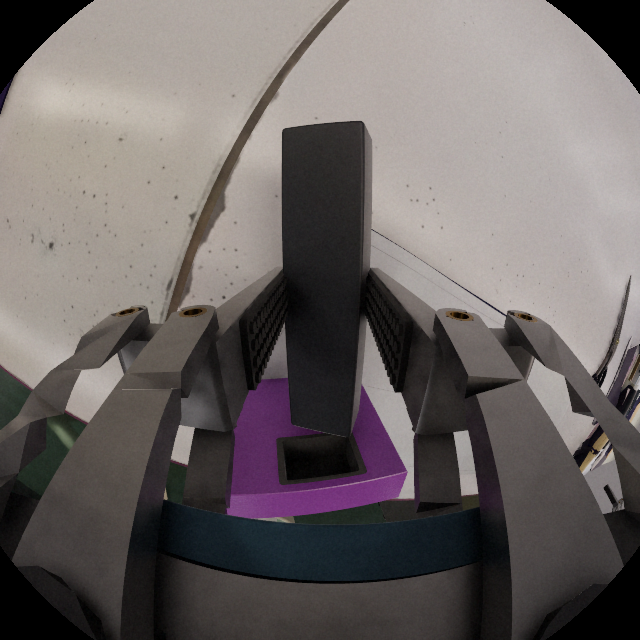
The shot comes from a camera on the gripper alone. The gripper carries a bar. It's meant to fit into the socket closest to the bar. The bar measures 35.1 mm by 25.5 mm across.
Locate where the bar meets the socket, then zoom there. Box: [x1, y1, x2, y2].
[110, 150, 440, 480]
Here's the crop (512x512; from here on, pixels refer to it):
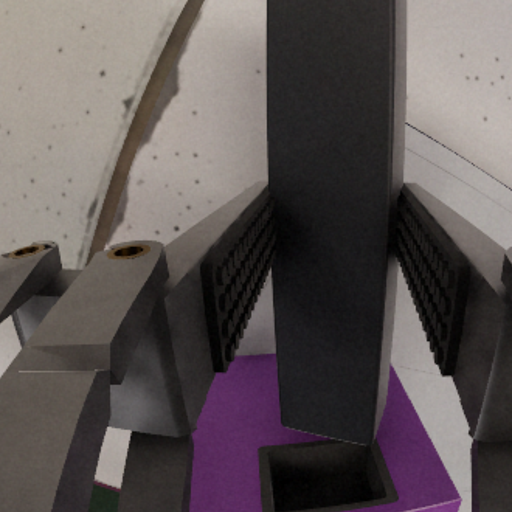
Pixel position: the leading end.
(335, 416)
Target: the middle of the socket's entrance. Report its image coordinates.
(324, 474)
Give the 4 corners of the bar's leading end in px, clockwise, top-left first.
(304, 388), (386, 404), (372, 448), (280, 427)
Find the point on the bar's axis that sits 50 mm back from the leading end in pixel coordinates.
(337, 299)
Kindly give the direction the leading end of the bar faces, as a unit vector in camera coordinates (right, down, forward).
[0.00, 0.93, 0.36]
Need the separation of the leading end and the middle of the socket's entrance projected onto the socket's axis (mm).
12.6 mm
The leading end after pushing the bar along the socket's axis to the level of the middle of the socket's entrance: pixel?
(334, 438)
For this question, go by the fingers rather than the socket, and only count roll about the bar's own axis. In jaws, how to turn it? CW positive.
-16°
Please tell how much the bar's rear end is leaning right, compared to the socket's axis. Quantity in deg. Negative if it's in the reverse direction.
0
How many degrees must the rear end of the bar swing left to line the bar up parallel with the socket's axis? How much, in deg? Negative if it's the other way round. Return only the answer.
0
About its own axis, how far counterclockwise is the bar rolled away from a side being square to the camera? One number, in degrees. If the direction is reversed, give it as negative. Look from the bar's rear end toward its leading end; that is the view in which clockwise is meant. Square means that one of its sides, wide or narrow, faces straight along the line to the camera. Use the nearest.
-16
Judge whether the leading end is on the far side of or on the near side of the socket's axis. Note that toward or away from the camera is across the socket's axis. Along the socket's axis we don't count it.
Far side
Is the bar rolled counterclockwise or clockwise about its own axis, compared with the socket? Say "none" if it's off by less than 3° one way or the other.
Clockwise
